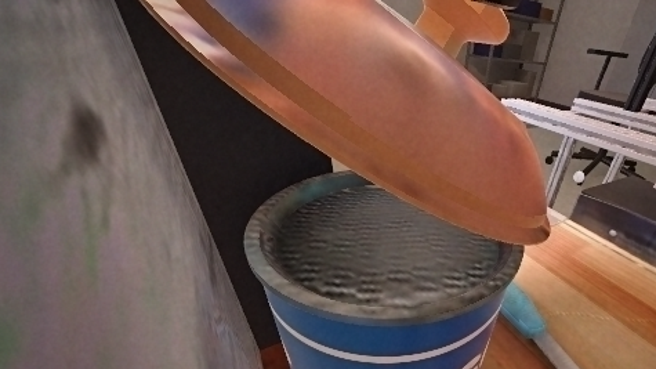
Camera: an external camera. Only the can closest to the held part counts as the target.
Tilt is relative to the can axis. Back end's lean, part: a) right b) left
a

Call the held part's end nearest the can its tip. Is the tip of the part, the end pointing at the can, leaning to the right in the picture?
No

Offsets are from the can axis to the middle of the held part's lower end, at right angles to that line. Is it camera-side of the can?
No.

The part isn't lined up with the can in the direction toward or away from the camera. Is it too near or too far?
Too far
